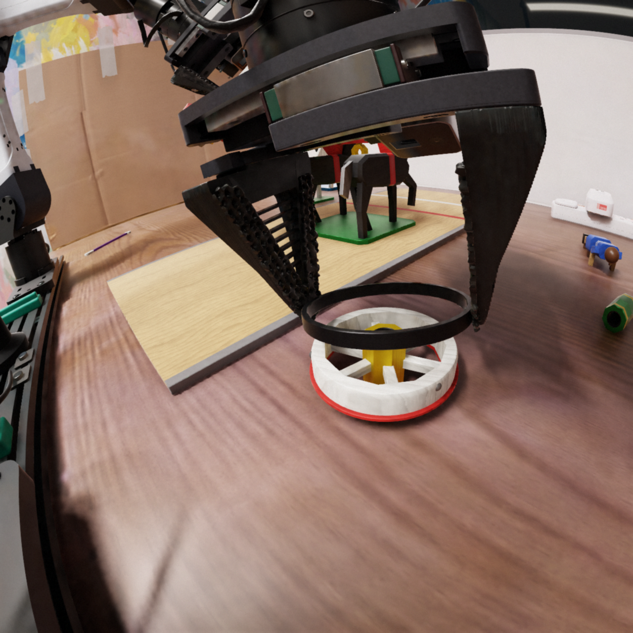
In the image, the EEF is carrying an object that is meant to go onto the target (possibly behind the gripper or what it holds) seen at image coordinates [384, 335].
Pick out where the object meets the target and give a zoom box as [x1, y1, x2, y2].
[250, 180, 540, 470]
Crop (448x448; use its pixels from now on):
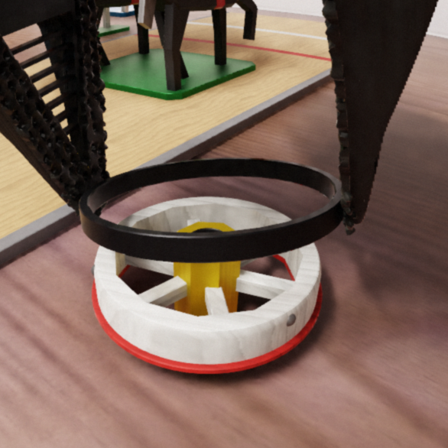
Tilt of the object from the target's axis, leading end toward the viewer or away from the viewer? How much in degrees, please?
Toward, 12 degrees
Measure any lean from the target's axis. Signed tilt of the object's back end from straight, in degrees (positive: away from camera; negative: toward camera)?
+12°
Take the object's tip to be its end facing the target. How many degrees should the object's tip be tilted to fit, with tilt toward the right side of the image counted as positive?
-3°
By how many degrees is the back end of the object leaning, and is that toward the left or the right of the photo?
3°, toward the left.
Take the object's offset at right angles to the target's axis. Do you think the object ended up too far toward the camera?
No
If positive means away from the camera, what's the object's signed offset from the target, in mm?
+2.0 mm
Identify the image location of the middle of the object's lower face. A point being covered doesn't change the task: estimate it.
[212, 208]
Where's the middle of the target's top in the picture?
[208, 239]
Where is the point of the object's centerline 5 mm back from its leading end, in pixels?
[211, 190]
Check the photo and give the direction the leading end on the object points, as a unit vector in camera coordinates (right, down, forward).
[0.12, 0.95, 0.30]
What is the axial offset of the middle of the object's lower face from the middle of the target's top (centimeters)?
0.92 cm
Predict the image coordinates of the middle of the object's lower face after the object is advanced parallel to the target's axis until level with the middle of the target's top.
[211, 236]
